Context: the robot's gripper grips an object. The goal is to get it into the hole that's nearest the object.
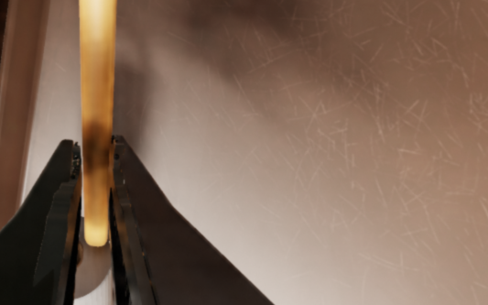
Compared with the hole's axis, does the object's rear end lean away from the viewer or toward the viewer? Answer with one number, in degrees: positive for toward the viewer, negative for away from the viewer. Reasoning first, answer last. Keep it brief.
If it were straight, the object would be seen about 35° from end-on
It's seen about 34° from end-on
Its rear end leans 35 - 34 = 1° toward the viewer, so its leading end points away from the viewer
Final answer: 1

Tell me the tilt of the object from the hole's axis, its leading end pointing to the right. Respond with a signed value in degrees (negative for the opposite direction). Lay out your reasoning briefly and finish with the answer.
Leading end at (96, 237)
50 mm back along its center line: (97, 108)
If it were straight, that would be at (92, 106)
The difference has a component of 4.1 px to the right
At about 4.11 px/mm, that's 4.1 / 4.11 = 1.0 mm
Its rear end leans asin(1.0 / 50) = 1° that way, so its leading end points to the left
Final answer: -1

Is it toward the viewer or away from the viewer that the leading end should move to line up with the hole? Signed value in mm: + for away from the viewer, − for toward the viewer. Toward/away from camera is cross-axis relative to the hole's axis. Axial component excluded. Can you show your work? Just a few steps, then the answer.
Leading end at (96, 237), hole at (66, 253)
Gap along the axis ≈ 0.1 mm
Pushed straight in, it lands at (96, 237)
Its miss has a component of 13.4 px away from the viewer
Scale that way ≈ 3.05 px/mm
Offset = 13.4 / 3.05 = 4.4 mm
Final answer: -4.4
